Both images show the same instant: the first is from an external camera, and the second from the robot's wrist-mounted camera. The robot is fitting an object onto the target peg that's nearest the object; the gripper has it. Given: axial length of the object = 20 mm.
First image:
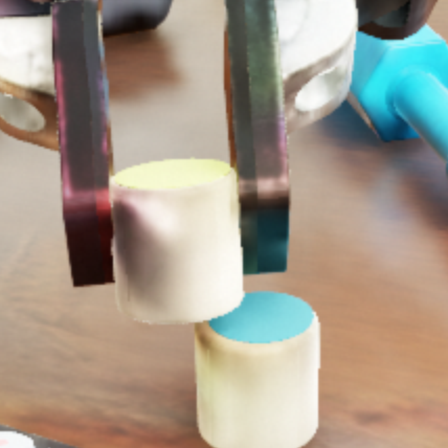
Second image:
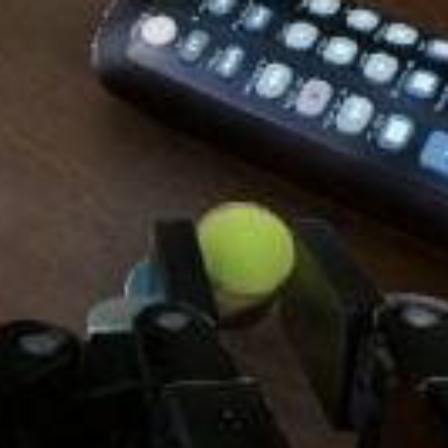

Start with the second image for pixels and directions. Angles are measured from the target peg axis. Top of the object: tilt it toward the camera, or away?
Away
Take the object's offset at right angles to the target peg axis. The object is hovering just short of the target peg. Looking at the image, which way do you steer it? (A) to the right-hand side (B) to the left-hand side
B
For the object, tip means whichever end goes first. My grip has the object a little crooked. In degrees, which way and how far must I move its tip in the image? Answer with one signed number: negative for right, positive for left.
-3.0°
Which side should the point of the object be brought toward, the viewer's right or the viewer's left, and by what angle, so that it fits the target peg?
The viewer's right, 3.0°
